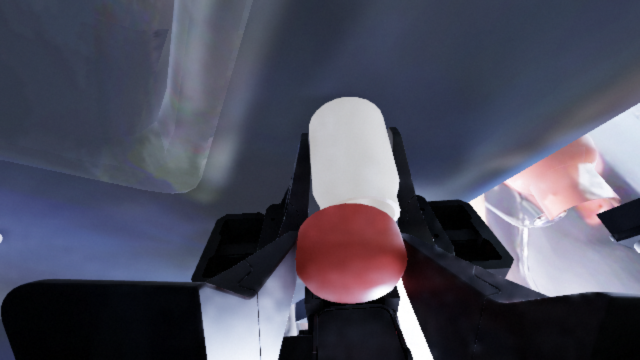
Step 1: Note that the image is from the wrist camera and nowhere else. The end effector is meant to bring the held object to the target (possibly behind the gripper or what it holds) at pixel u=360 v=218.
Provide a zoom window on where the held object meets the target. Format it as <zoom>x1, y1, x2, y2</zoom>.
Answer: <zoom>230, 120, 440, 330</zoom>
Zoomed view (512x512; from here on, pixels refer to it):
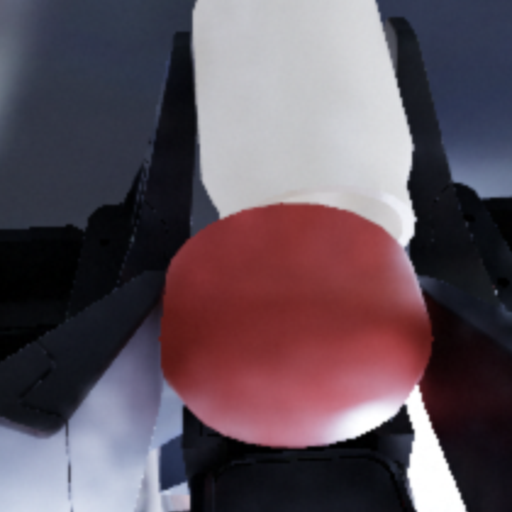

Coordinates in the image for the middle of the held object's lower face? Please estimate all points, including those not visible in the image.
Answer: (287, 296)

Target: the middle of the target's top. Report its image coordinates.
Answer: (317, 239)

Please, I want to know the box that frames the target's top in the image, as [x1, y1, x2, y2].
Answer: [222, 186, 415, 282]

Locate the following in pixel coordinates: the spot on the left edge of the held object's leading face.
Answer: (165, 308)

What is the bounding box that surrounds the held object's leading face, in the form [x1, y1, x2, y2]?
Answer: [163, 202, 414, 370]

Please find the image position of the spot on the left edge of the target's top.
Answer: (221, 251)

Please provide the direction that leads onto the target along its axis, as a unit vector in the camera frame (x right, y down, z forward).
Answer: [-0.04, -0.79, 0.61]

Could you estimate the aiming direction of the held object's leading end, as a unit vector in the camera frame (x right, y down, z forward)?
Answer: [0.01, -0.59, 0.80]

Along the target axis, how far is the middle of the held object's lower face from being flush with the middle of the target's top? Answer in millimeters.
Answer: 9.7 mm

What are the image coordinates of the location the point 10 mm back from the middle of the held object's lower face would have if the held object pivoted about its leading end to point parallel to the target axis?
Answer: (294, 355)

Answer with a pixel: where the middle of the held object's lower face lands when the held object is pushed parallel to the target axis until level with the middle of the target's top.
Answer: (281, 244)

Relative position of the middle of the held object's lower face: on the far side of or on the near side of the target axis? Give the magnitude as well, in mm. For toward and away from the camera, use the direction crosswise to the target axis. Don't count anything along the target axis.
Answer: 0.3 mm to the far side

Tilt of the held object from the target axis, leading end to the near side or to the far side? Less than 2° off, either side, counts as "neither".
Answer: far side

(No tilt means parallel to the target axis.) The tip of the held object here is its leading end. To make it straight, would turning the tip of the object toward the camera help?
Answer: Yes

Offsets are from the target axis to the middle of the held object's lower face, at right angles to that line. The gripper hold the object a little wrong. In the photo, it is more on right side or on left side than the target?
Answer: Left side
